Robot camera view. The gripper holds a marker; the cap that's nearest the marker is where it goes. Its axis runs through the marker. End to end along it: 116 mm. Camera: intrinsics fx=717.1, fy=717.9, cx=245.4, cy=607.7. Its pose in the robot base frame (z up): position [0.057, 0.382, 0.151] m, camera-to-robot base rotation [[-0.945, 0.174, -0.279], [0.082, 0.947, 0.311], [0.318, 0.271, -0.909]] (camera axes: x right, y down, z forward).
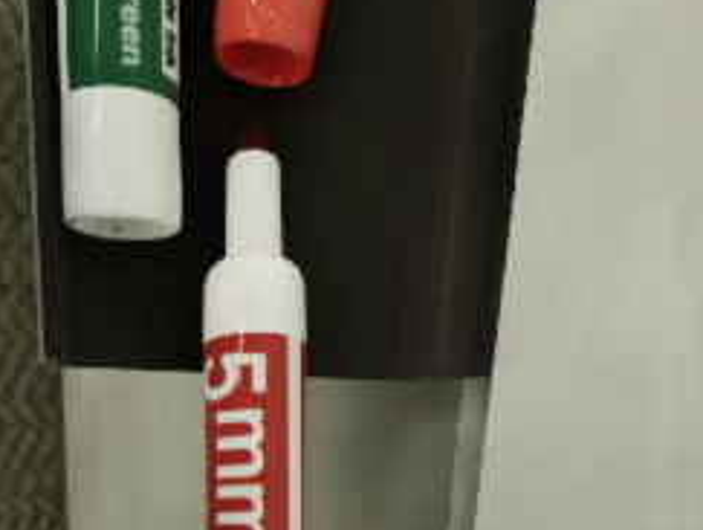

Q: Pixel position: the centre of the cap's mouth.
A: (262, 64)
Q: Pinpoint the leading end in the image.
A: (252, 130)
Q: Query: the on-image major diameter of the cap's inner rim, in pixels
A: 86
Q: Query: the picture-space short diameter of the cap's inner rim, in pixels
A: 41
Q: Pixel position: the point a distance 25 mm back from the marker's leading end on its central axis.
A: (254, 286)
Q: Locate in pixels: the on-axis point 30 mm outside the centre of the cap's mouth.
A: (237, 270)
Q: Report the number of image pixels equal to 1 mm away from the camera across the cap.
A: 3.0
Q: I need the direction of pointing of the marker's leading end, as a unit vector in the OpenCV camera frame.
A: [-0.01, -1.00, -0.09]
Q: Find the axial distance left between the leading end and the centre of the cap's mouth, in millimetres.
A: 7.5
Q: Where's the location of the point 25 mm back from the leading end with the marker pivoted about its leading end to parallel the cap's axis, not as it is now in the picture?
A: (233, 290)
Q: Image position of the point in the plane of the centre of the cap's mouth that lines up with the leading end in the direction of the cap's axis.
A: (259, 78)
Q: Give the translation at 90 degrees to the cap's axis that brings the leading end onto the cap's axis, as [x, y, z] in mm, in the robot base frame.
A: [1.2, -0.2, 4.8]
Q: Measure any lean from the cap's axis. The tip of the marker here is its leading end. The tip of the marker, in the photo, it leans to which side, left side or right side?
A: left
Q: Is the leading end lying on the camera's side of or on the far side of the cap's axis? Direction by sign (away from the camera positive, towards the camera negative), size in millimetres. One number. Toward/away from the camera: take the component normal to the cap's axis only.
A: 4.9
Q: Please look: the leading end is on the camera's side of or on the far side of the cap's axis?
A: far side
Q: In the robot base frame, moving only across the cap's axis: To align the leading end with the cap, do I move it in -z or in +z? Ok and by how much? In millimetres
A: 4.8 mm +z
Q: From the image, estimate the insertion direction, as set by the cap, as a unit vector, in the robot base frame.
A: [-0.22, -0.97, 0.01]
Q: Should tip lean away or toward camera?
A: toward
